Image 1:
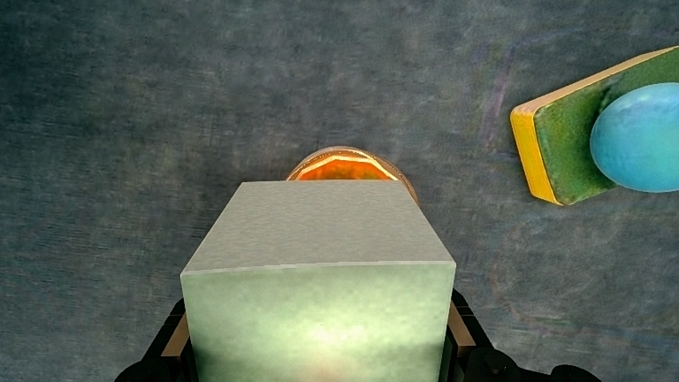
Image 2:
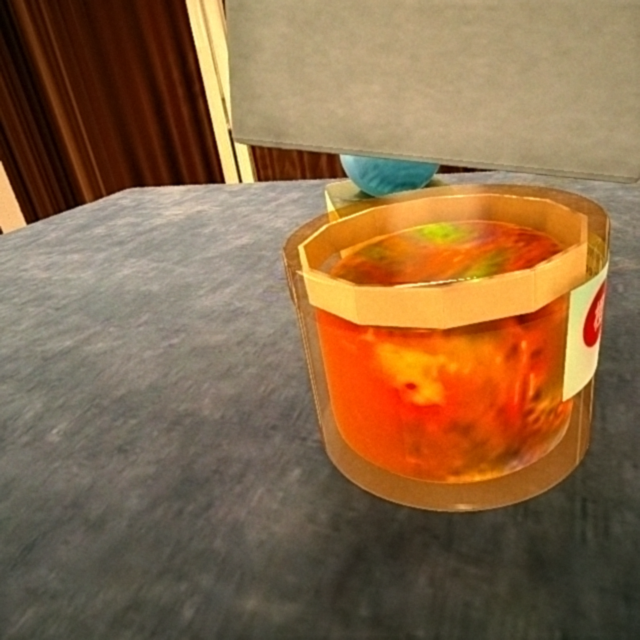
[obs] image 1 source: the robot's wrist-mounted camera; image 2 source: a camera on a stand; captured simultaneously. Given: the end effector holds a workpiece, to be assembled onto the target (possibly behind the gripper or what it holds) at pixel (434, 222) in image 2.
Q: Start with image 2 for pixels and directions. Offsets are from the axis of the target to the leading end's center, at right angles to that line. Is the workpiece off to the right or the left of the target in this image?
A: The right
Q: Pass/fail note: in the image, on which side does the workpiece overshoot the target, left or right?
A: Right
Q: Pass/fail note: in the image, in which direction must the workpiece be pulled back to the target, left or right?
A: Left
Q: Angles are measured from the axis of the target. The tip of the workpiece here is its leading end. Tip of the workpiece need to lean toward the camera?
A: Yes
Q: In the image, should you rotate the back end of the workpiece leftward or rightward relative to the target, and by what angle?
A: Leftward, 11°
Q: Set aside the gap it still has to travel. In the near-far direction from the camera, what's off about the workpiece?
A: It's too near the camera.
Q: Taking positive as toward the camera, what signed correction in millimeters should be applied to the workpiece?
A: -13 mm
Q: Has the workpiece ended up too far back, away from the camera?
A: No
